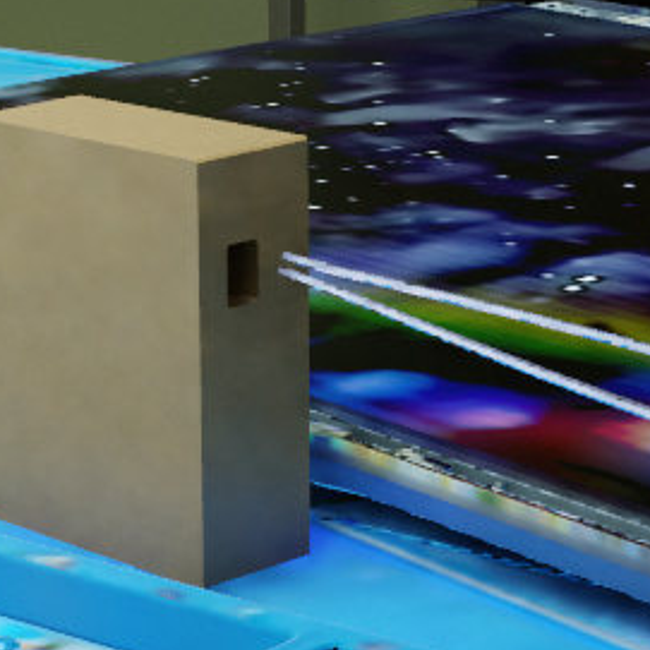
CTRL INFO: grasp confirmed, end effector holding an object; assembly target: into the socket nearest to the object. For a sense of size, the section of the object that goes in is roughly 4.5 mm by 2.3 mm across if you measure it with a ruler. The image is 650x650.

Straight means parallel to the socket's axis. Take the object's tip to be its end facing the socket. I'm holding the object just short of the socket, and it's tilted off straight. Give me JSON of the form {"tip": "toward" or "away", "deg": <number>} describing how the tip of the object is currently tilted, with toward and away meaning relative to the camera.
{"tip": "toward", "deg": 7}

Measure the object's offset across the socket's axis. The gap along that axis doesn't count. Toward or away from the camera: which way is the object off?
Away from the camera

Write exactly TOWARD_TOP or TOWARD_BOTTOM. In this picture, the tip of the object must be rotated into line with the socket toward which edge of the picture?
TOWARD_BOTTOM

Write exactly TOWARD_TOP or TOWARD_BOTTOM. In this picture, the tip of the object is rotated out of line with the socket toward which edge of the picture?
TOWARD_TOP

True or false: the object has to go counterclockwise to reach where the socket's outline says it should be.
True.

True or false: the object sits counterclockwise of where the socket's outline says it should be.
False.

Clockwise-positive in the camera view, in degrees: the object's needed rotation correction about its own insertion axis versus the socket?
-21°

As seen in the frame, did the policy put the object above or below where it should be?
Above

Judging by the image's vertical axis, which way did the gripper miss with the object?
Up
